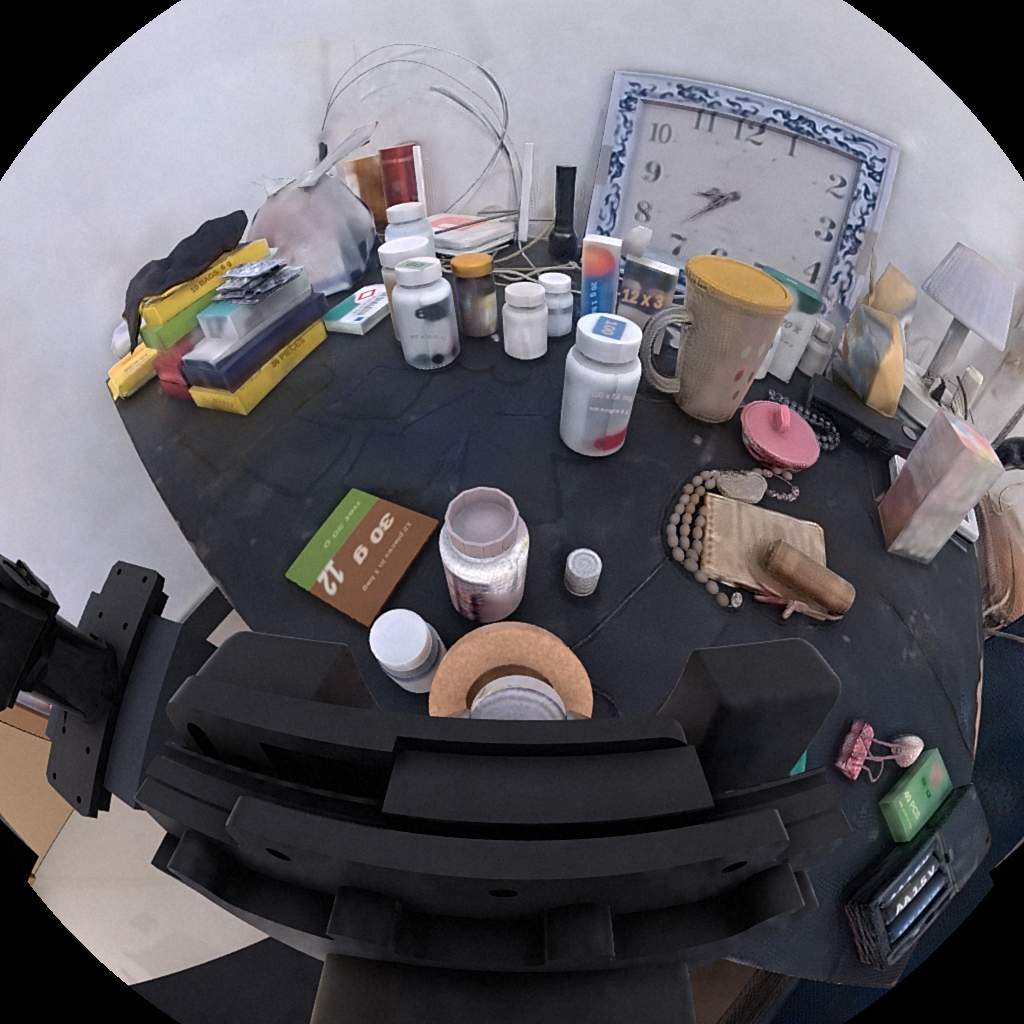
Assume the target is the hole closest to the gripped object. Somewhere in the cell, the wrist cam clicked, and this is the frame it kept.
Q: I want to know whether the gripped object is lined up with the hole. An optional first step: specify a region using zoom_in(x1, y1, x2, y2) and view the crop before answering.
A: zoom_in(440, 620, 610, 790)
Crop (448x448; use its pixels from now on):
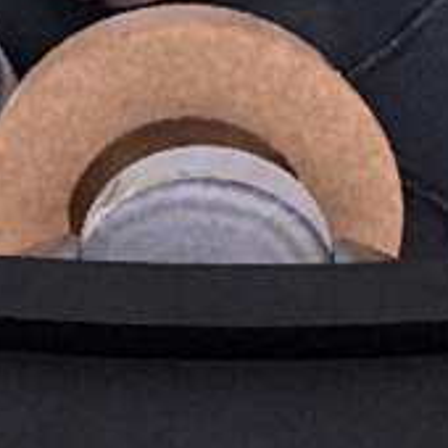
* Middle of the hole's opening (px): (189, 232)
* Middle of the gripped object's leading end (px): (206, 253)
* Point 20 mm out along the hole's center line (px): (197, 281)
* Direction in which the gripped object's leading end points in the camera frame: [0.03, 0.01, 1.00]
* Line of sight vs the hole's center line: 21 degrees
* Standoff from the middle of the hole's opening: 8.7 mm
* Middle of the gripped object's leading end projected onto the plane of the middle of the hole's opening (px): (202, 233)
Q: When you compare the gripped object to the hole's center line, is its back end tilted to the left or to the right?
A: Left
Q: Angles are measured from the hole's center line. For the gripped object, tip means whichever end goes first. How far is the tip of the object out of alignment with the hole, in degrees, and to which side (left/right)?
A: 6 degrees, right
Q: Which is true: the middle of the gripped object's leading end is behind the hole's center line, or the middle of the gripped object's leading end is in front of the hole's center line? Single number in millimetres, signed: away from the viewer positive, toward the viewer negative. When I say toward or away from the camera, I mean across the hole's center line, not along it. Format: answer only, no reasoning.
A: 0.6
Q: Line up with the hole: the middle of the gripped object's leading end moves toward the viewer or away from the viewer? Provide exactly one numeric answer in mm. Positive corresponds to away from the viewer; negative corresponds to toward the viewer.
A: -0.6
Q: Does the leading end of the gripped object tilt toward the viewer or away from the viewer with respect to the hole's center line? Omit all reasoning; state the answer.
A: Toward
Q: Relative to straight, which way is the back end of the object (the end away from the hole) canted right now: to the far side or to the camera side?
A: Far side
